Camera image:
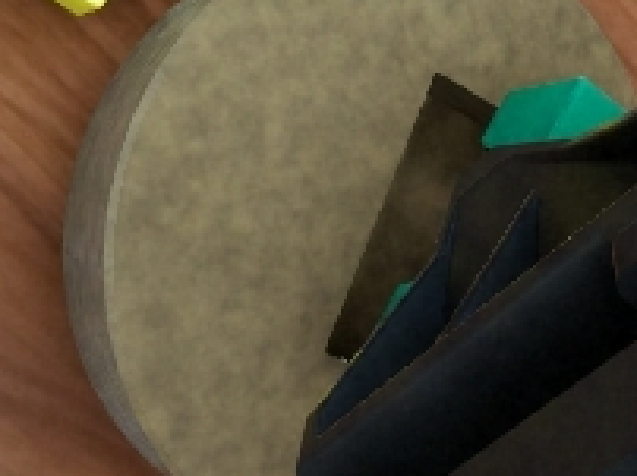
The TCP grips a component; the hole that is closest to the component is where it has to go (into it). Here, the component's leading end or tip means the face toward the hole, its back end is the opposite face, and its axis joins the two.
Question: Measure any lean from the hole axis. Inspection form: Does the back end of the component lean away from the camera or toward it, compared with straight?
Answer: The back end leans 8° toward the camera.

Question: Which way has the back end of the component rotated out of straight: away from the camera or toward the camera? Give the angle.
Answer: Toward the camera, 8°

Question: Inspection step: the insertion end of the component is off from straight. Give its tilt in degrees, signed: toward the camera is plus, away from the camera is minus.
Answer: -8°

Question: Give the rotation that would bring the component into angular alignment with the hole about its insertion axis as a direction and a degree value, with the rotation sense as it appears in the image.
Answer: anticlockwise 9 deg

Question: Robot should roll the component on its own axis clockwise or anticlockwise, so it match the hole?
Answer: anticlockwise

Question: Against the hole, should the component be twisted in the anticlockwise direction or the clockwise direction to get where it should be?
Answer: anticlockwise

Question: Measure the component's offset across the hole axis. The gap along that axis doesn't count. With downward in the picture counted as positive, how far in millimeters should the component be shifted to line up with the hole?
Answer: -1.4 mm

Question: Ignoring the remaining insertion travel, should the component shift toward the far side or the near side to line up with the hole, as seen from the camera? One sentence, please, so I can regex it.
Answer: It should shift toward the near side.
